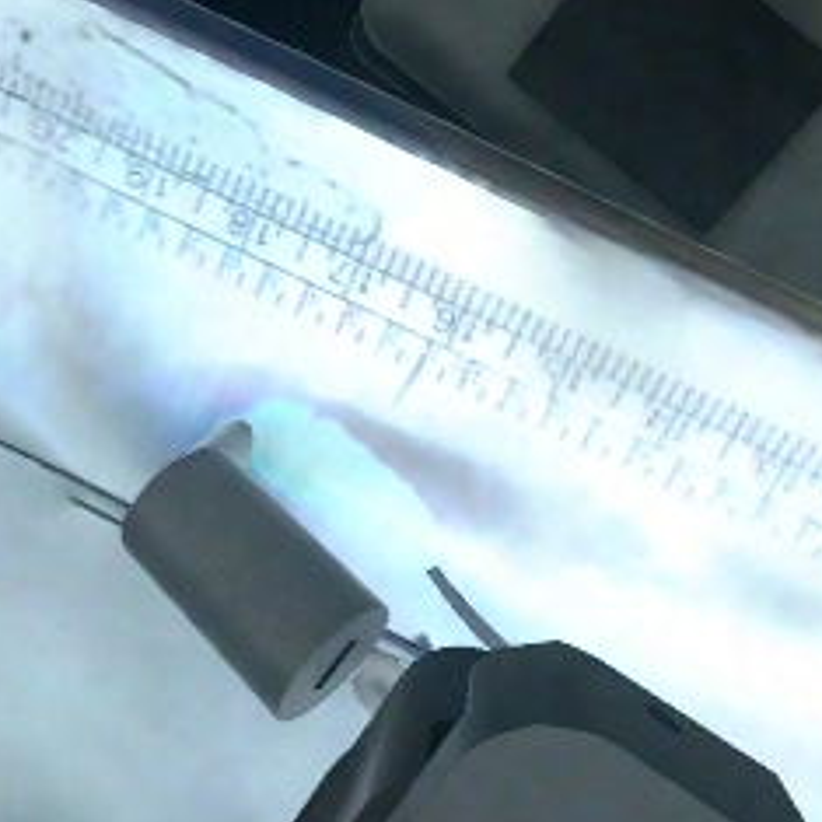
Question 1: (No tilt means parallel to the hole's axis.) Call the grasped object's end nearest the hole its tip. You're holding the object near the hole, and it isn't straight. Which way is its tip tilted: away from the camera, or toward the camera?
away

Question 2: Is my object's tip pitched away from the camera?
Yes.

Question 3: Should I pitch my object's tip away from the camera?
No.

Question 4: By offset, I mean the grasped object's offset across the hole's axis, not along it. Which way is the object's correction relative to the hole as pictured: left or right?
Left

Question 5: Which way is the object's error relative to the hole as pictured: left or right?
Right
